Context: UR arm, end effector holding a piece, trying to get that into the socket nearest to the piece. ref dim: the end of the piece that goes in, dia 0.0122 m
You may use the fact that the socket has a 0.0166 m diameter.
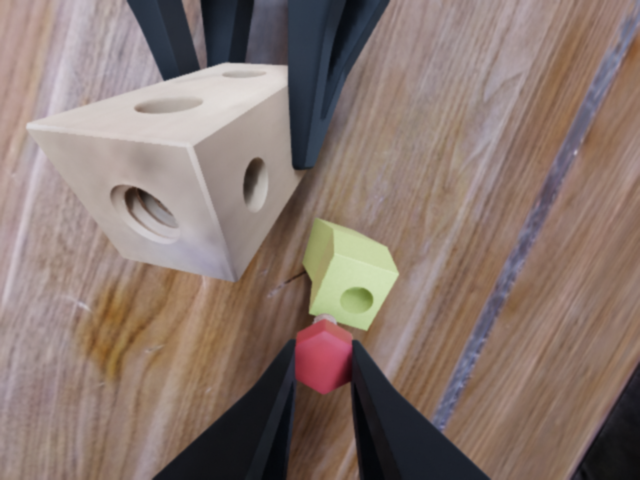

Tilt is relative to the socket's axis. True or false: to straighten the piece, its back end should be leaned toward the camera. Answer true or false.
false

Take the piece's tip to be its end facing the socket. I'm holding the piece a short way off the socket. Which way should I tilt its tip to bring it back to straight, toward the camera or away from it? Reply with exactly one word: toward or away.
toward

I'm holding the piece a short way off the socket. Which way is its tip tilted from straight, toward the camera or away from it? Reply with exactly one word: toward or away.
away

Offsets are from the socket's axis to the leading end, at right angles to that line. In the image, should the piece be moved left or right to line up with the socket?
Right

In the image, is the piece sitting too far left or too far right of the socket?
Left

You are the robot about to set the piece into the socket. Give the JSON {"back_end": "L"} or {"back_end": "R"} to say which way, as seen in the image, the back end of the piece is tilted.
{"back_end": "R"}

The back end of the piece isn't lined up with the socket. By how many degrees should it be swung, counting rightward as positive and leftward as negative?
-1.9°

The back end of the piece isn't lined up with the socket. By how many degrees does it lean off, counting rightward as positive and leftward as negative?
+1.9°

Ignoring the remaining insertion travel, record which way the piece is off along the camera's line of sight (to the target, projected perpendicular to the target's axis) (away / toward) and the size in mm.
Away, 10 mm
